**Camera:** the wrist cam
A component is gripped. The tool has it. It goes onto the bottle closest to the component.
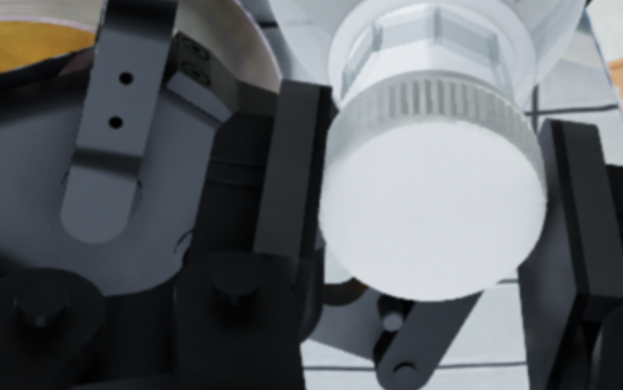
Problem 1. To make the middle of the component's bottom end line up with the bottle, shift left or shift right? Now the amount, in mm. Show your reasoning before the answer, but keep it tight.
Leading end at (430, 163), bottle at (428, 112)
Gap along the axis ≈ 9.9 mm
Pushed straight on, it lands at (429, 120)
Its miss has a component of 1.0 px right
Scale that way ≈ 7.18 px/mm
Offset = 1.0 / 7.18 = 0.1 mm
So: 0.1 mm left
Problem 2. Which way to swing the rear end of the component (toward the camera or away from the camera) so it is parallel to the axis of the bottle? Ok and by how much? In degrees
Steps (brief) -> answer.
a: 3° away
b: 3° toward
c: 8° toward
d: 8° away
Leading end at (430, 163)
10 mm back along its center line: (432, 205)
If it were straight, that would be at (432, 209)
The difference has a component of 3.8 px toward the camera
At about 6.14 px/mm, that's 3.8 / 6.14 = 0.6 mm
Its rear end leans asin(0.6 / 10) = 3° that way, so its leading end points away from the camera
So: a
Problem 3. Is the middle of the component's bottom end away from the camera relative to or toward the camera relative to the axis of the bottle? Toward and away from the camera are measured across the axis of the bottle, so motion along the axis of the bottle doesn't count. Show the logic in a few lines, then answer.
Leading end at (430, 163), bottle at (428, 112)
Gap along the axis ≈ 9.9 mm
Pushed straight on, it lands at (429, 120)
Its miss has a component of 8.9 px away from the camera
Scale that way ≈ 5.89 px/mm
Offset = 8.9 / 5.89 = 1.5 mm
So: Away
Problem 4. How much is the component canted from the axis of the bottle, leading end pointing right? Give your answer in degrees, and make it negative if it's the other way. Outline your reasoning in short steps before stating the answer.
Leading end at (430, 163)
10 mm back along its center line: (432, 205)
If it were straight, that would be at (432, 209)
The difference has a component of 0.9 px right
At about 7.83 px/mm, that's 0.9 / 7.83 = 0.1 mm
Its rear end leans asin(0.1 / 10) = 1° that way, so its leading end points left
So: -1
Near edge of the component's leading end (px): (428, 67)
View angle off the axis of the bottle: 34°
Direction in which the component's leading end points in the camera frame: [-0.09, -0.51, 0.86]
